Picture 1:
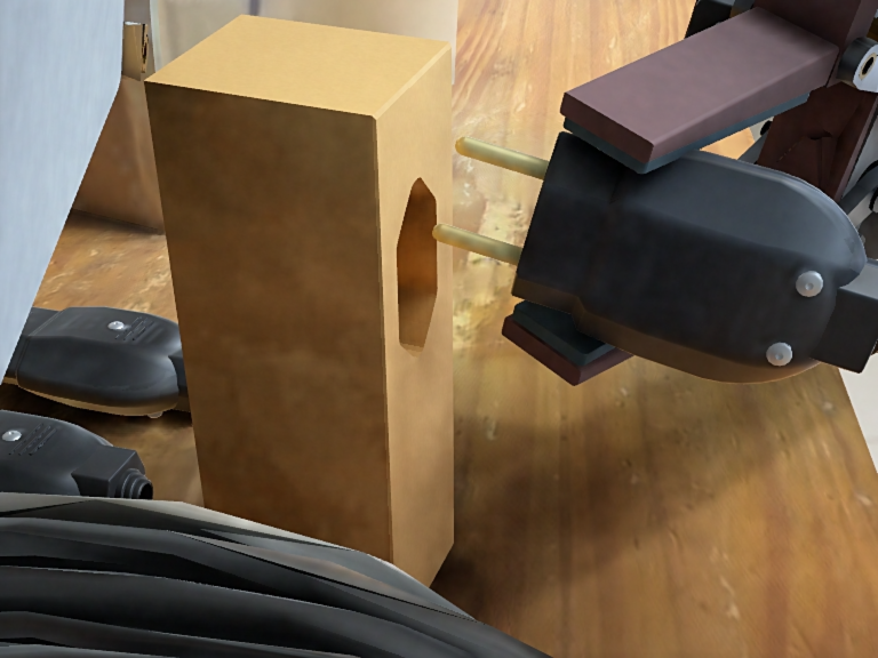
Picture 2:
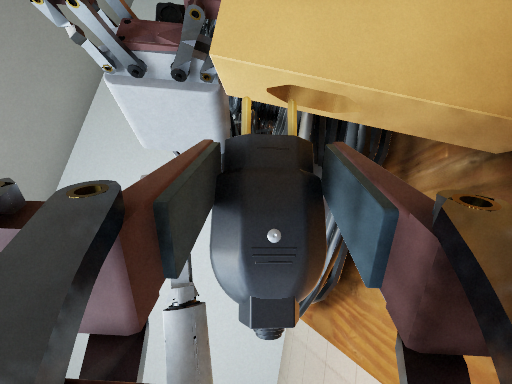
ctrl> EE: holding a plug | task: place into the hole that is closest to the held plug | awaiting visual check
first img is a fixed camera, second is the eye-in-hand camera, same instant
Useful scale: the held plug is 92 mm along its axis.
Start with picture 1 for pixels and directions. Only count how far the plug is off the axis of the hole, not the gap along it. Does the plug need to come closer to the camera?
No.
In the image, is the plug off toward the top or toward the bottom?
Top
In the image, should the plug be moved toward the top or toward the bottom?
Bottom
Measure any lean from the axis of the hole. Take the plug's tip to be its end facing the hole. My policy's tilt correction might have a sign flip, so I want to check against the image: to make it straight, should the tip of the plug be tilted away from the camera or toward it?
The tip should be tilted away from the camera.
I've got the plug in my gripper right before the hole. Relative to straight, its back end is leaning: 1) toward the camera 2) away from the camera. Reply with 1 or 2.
2
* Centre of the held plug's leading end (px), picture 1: (444, 187)
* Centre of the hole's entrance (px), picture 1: (417, 271)
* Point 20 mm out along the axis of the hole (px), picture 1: (511, 289)
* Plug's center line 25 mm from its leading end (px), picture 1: (566, 224)
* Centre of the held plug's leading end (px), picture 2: (269, 98)
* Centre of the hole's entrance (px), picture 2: (313, 100)
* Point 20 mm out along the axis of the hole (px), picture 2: (302, 146)
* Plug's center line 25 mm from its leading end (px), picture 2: (269, 157)
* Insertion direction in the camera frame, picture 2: [0.23, -0.97, -0.01]
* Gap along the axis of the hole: 4.6 mm
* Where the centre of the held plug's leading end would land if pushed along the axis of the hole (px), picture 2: (272, 87)
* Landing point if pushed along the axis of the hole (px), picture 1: (422, 183)
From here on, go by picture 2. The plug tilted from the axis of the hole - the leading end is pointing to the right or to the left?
Left
